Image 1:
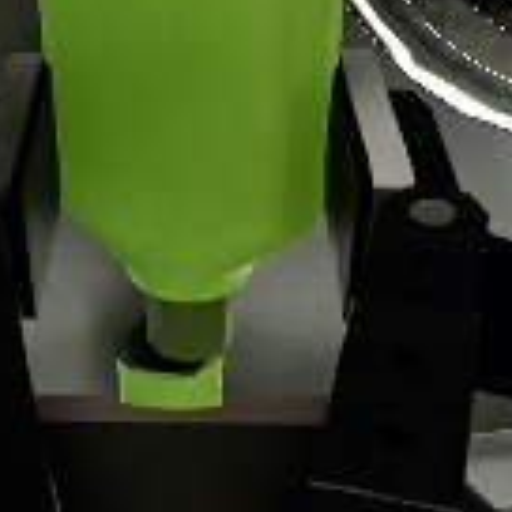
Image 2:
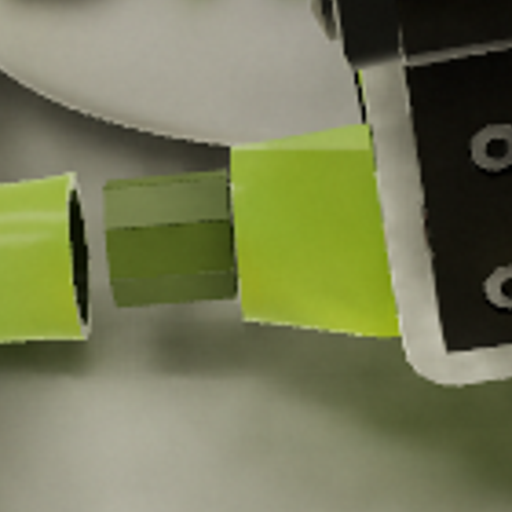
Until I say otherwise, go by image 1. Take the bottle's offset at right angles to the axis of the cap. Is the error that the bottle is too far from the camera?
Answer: No
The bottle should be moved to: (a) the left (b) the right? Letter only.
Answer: a
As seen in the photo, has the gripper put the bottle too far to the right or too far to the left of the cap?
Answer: It has put it too far to the right.
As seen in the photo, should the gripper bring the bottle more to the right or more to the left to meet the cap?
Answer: It should bring it more to the left.
